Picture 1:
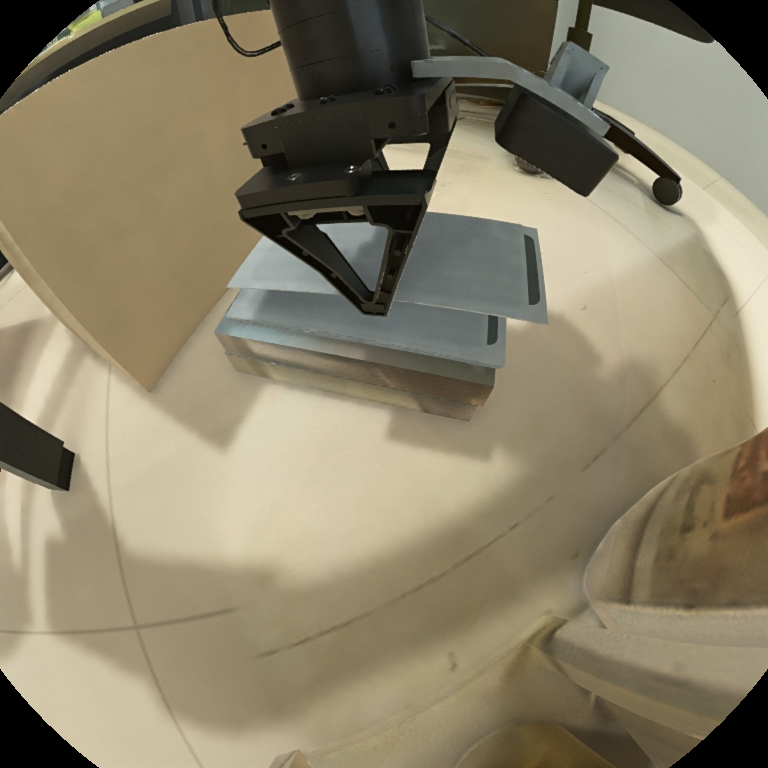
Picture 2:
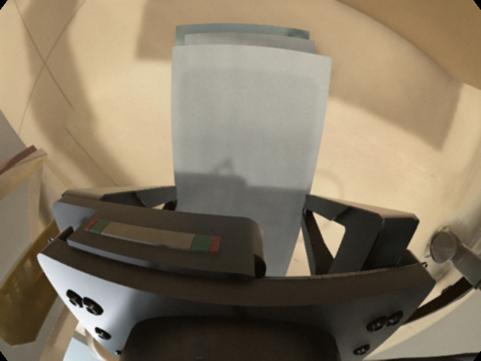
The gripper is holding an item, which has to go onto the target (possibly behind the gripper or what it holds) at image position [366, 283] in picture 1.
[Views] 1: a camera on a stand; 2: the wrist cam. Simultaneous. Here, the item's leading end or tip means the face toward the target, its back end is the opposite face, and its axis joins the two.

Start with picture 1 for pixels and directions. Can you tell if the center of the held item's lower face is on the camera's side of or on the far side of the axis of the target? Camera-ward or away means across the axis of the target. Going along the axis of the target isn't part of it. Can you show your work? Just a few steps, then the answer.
Picture 1: leading end at [387, 247], target at [366, 283]
Picture 2: leading end at [241, 199], target at [244, 157]
Let g be the gap along the axis, d the offset away from picture 1's camera, and s the offset to the right in picture 1
s ≈ 13.6 mm
In picture 1 it looks 20.5 mm out along the axis: 0.73 g + 0.68 d - 0.03 s = 20.5
In picture 2 it looks -0.2 mm across the axis (right is positive): 0.96 d + 0.27 s = -0.2
Solving: g = 32.4 mm, d = -4.0 mm
=> Camera's side
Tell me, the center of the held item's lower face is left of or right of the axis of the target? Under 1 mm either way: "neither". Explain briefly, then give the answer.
Leading end at [387, 247], target at [366, 283]
Gap along the axis ≈ 32.5 mm
Pushed straight on, it lands at [387, 287]
Its miss has a component of 21.1 px right
Scale that way ≈ 1.55 px/mm
Offset = 21.1 / 1.55 = 13.6 mm
=> Right
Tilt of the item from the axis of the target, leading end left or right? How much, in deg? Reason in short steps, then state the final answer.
Leading end at [387, 247]
10 mm back along its center line: [385, 233]
If it were straight, that would be at [387, 233]
The difference has a component of 1.5 px left
At about 1.82 px/mm, that's 1.5 / 1.82 = 0.8 mm
Its back end leans asin(0.8 / 10) = 5° that way, so its leading end points right
=> 5 degrees right
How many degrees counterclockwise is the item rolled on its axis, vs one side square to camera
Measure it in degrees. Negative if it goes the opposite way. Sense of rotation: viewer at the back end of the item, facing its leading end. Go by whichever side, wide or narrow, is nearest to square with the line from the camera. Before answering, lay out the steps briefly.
Across its leading end, its midline runs from [258, 244] to [542, 269]
Square to the camera, that would run from [243, 270] to [532, 241]
So it's rolled about 17° clockwise
=> -17
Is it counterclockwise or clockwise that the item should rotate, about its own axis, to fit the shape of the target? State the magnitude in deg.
1 degree counterclockwise
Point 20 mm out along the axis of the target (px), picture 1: [364, 260]
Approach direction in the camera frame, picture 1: [0.01, 0.49, 0.87]
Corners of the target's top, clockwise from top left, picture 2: [183, 33], [315, 40], [283, 242], [196, 237]
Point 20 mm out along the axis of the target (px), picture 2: [243, 169]
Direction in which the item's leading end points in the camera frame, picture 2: [0.05, -0.43, 0.90]
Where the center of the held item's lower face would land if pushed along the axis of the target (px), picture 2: [242, 174]
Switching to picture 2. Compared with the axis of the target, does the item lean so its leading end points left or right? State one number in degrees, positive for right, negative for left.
1
